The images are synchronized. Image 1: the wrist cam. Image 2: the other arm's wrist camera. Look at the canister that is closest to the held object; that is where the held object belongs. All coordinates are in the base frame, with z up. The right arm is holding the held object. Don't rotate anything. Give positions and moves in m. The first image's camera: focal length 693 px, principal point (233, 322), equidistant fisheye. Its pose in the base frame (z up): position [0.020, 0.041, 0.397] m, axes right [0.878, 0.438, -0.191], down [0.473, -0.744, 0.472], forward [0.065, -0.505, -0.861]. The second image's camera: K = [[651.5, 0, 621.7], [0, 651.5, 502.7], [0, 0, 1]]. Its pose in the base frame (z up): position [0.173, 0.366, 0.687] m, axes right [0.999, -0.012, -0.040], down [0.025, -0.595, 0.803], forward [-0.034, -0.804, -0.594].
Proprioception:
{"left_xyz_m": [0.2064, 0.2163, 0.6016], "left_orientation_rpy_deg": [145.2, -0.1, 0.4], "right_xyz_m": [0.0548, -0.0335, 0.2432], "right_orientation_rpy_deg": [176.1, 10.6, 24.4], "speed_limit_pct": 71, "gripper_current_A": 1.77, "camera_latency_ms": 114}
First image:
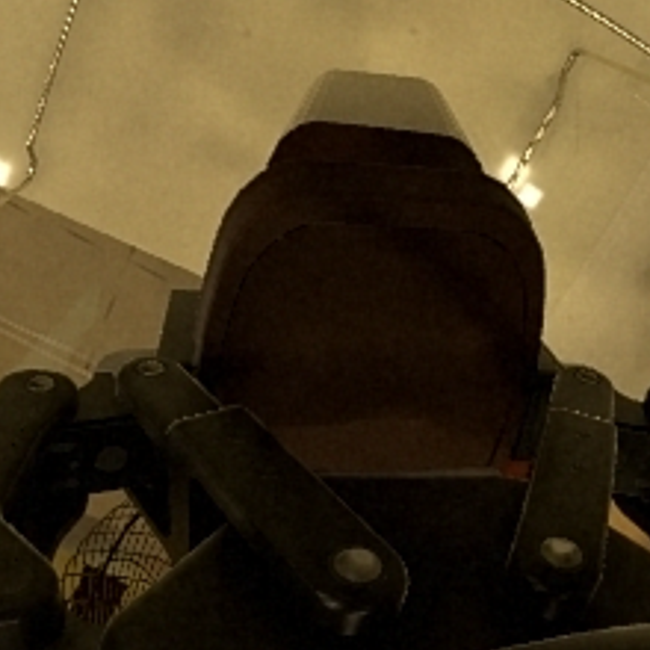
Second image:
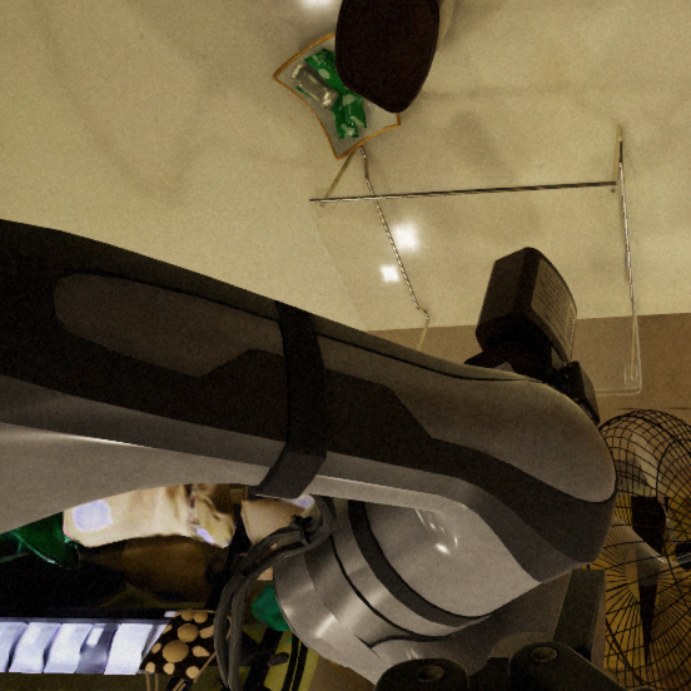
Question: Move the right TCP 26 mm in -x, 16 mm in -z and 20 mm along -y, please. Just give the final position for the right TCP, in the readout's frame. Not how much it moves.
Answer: [0.0288, -0.0535, 0.2272]
